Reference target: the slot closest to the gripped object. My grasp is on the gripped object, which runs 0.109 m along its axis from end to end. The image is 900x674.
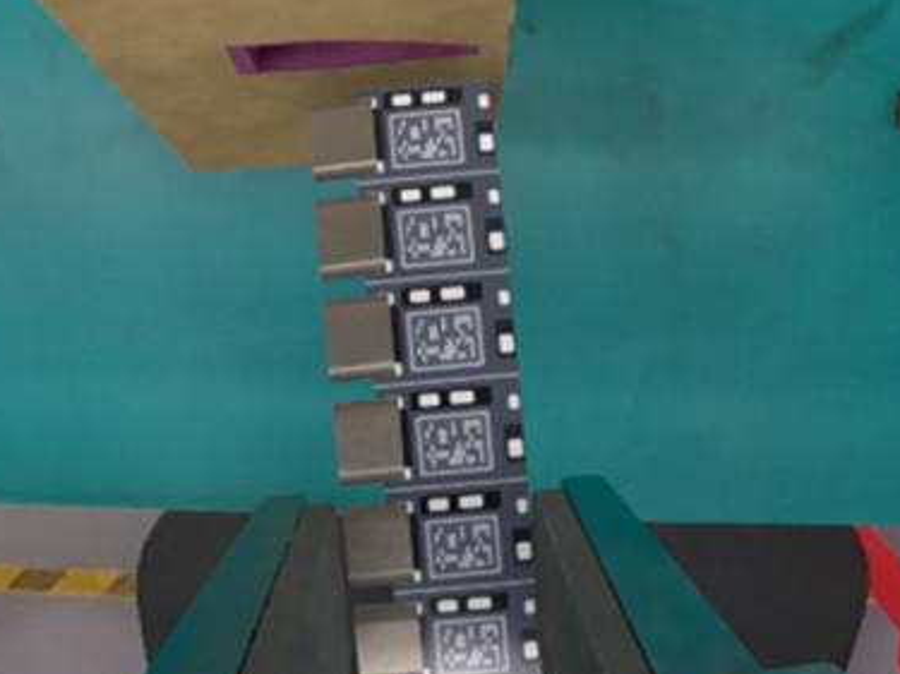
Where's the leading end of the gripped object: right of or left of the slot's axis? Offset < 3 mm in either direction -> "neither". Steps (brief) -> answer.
Leading end at (398, 87), slot at (353, 53)
Gap along the axis ≈ 4.6 mm
Pushed straight in, it lands at (398, 50)
Its miss has a component of 44.3 px right
Scale that way ≈ 9.1 px/mm
Offset = 44.3 / 9.1 = 4.9 mm
So: right
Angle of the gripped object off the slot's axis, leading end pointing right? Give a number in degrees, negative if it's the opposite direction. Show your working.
Leading end at (398, 87)
50 mm back along its center line: (446, 547)
If it were straight, that would be at (403, 553)
The difference has a component of 44.6 px right
At about 9.61 px/mm, that's 44.6 / 9.61 = 4.6 mm
Its rear end leans asin(4.6 / 50) = 5° that way, so its leading end points left
So: -5
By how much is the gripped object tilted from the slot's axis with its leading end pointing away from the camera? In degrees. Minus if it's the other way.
-3
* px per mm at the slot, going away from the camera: 4.0
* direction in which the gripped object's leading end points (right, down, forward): [-0.10, -0.99, -0.08]
